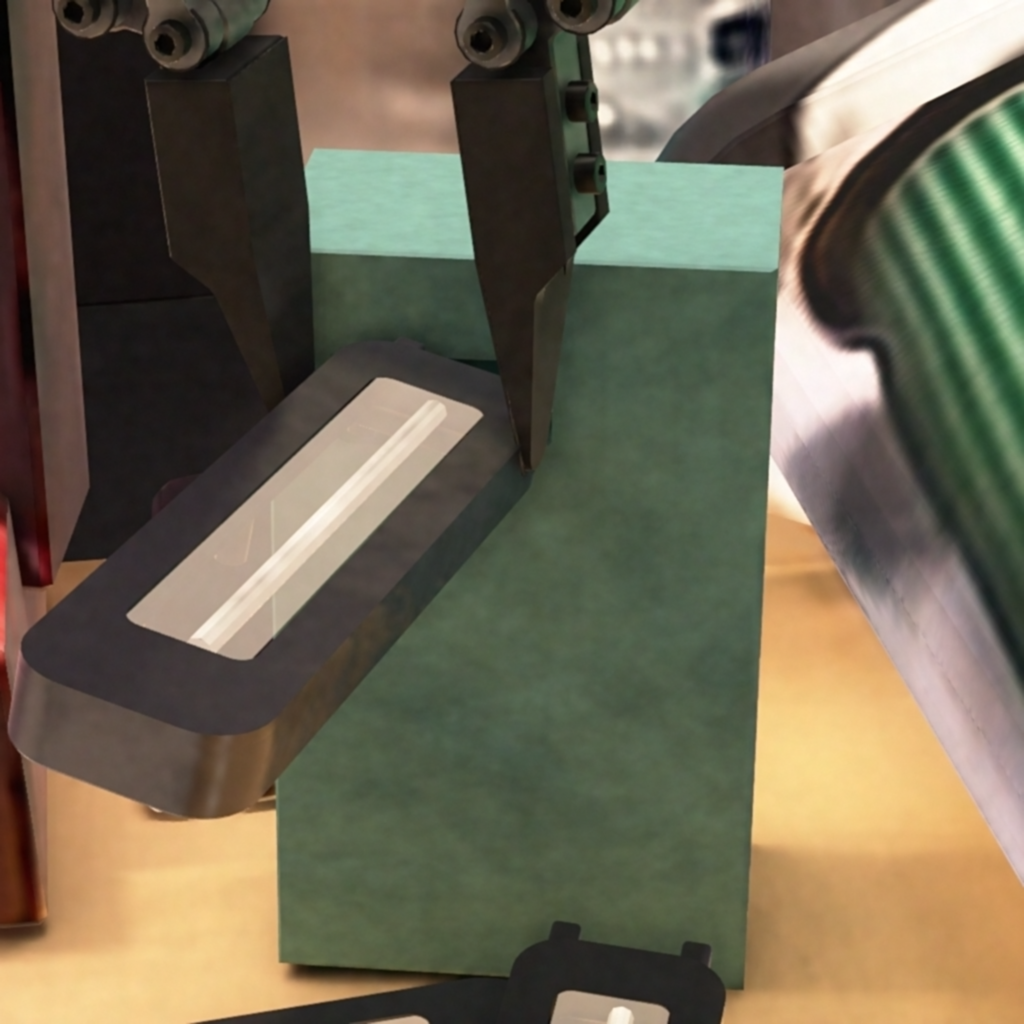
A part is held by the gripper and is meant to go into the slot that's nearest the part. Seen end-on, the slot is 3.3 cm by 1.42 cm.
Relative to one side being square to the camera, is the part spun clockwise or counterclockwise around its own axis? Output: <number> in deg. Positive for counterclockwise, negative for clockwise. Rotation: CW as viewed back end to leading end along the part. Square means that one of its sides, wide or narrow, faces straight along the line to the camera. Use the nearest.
29
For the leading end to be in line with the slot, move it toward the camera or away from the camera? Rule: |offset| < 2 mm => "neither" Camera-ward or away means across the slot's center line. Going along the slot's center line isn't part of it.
Away
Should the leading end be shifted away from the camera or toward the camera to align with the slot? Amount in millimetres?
Away, 6 mm
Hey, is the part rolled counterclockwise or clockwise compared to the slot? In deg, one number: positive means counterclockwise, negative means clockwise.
-11
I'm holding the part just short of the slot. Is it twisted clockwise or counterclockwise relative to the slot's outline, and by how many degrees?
Clockwise, 11 degrees.
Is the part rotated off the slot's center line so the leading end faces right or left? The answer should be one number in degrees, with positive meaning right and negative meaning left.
13
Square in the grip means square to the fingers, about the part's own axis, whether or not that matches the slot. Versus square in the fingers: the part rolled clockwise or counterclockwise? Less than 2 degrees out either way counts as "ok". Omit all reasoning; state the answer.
Clockwise
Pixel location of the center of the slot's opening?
(440, 403)
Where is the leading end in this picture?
(470, 385)
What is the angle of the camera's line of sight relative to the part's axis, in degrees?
29 degrees
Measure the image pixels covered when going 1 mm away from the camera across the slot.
6.3
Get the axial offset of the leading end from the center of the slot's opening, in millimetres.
4 mm
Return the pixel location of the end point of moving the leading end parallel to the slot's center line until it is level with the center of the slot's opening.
(473, 375)
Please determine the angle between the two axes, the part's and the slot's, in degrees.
14 degrees
